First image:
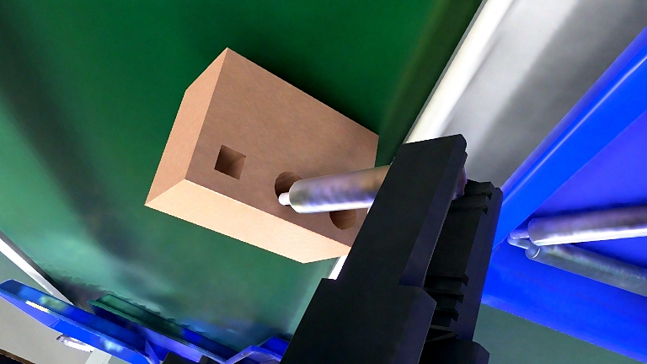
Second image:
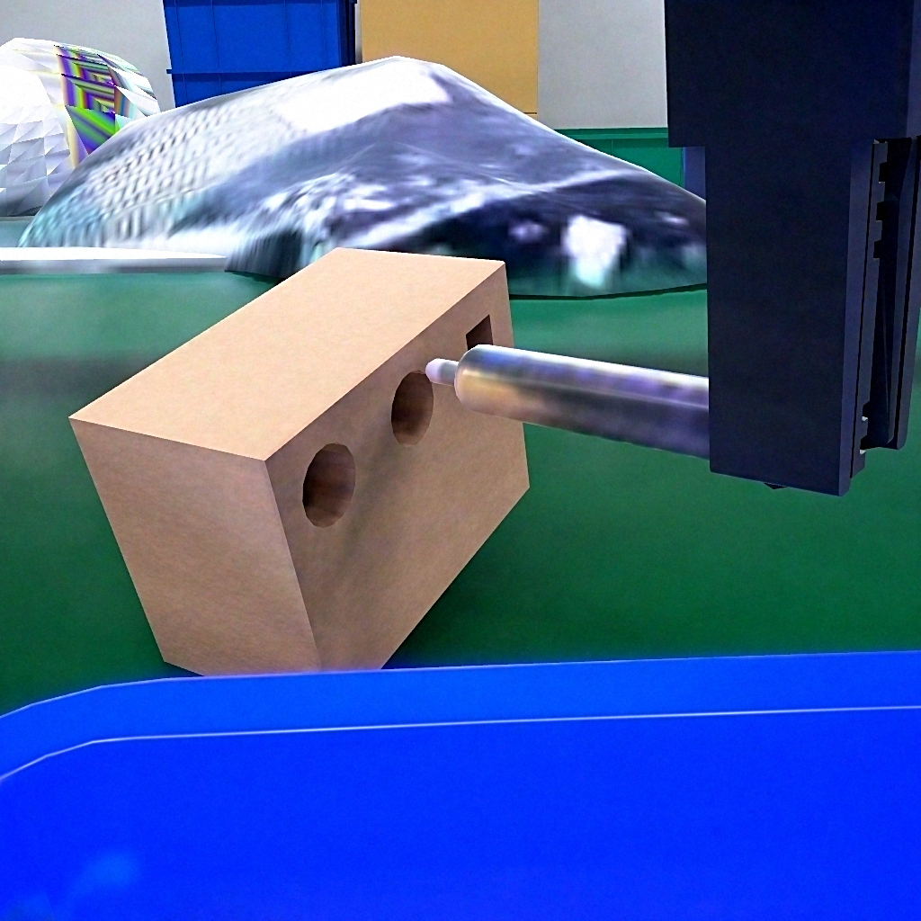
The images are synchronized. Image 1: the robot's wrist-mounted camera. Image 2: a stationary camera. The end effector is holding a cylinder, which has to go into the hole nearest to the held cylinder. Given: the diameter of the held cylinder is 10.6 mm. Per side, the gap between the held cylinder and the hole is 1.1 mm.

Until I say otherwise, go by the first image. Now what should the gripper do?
Swing the cylinder's rear end 9.1 degrees toward the top of the picture and 4.3 degrees toward the viewer, pivoting on its leading end. Move the cylinder 1.9 mm toward the top of the picture and 6.5 mm away from the viewer. Then slide it straight in.
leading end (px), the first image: (281, 199)
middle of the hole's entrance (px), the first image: (290, 189)
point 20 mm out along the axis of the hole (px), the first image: (325, 175)
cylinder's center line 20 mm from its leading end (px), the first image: (323, 193)
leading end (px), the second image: (430, 369)
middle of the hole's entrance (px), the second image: (413, 408)
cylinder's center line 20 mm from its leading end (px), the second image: (529, 387)
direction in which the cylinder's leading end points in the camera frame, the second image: [-0.76, -0.19, 0.62]
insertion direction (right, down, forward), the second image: [-0.86, -0.17, 0.48]
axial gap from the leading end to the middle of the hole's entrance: 2.2 mm
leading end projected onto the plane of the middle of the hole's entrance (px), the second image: (419, 368)
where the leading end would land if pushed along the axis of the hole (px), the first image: (278, 200)
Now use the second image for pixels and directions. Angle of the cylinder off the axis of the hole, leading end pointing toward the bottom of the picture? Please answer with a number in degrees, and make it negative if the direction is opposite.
-1.5
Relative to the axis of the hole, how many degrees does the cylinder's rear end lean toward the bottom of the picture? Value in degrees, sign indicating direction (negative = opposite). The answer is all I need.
1.5
